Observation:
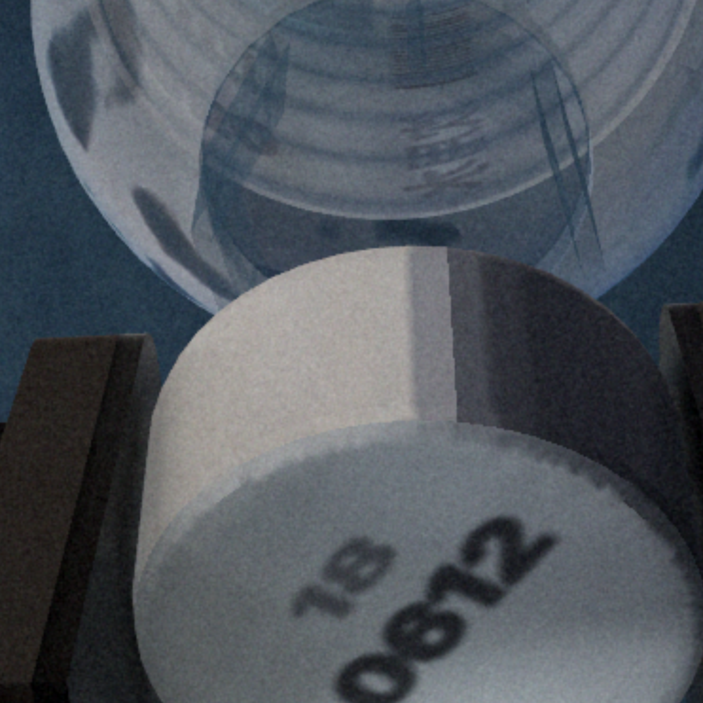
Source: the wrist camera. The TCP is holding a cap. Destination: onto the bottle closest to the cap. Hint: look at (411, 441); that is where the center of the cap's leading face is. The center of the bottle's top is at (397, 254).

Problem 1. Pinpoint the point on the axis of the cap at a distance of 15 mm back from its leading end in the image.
(417, 632)
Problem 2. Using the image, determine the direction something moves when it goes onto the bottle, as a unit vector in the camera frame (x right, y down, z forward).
[0.08, -0.44, 0.90]
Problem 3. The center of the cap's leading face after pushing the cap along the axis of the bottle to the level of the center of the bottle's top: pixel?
(408, 361)
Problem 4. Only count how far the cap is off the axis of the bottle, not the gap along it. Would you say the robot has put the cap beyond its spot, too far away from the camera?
Yes
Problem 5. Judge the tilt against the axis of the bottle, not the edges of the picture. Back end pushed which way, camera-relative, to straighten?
Toward the camera.
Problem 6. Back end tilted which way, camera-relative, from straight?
Away from the camera.
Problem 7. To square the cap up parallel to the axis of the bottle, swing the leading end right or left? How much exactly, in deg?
right, 0.1°
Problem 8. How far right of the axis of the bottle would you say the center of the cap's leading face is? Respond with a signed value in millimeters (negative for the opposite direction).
0
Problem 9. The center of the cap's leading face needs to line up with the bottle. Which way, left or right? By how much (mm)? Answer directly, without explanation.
0 mm
